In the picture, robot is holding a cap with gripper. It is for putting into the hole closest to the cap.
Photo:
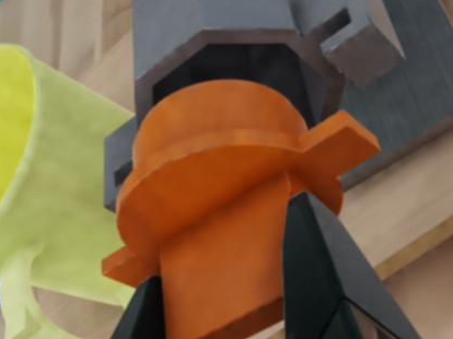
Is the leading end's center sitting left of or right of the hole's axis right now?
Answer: left

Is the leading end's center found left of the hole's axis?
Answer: yes

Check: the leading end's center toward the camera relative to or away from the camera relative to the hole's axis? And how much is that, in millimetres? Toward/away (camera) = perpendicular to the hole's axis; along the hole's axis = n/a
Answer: 2.8 mm toward

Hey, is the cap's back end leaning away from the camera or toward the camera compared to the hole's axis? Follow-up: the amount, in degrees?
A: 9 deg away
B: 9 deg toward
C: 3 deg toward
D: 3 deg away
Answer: D

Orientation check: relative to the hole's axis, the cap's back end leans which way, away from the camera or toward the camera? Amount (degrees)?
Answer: 3 deg away

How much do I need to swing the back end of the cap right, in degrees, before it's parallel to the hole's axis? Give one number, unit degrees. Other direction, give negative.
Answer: -1

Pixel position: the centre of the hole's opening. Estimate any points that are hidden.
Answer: (239, 110)

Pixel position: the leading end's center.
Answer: (219, 136)

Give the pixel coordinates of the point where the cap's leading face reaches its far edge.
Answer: (227, 184)

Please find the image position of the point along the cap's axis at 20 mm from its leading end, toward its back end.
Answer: (230, 209)

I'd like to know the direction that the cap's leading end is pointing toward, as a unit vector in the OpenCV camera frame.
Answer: [-0.15, -0.77, 0.62]

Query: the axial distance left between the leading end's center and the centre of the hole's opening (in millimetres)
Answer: 9.7

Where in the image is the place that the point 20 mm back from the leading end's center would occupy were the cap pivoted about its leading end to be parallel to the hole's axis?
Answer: (229, 207)

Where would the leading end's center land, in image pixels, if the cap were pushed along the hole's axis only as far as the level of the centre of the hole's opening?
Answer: (215, 105)

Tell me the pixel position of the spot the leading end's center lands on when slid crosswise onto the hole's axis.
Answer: (244, 141)

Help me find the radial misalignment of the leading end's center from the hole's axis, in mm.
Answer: 6.1
